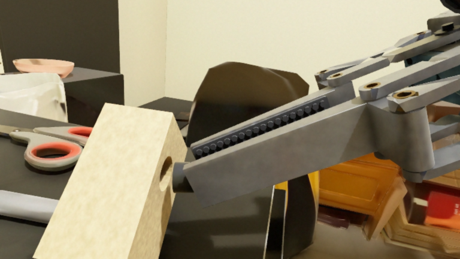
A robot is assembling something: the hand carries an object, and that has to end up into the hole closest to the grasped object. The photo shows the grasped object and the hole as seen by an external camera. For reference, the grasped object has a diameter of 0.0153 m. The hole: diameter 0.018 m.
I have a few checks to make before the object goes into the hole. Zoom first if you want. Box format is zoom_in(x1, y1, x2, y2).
zoom_in(110, 130, 210, 230)
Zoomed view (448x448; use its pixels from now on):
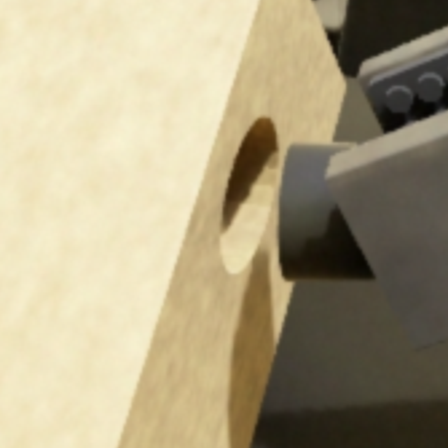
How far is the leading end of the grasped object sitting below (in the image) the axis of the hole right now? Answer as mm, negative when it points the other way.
1
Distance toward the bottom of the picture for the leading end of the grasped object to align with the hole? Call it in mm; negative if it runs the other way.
-1
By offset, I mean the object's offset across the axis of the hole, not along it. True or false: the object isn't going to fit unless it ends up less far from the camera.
False
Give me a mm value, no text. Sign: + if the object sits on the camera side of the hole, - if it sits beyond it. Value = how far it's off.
3
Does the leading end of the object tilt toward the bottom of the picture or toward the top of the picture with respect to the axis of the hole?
down
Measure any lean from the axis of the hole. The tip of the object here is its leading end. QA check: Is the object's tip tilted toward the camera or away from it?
The tip is tilted 5° toward the camera.
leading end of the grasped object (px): [290, 210]
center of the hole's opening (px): [251, 194]
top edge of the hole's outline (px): [267, 116]
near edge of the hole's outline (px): [226, 189]
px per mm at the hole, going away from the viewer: 2.6
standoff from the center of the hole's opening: 6 mm
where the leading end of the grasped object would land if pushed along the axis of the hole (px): [241, 202]
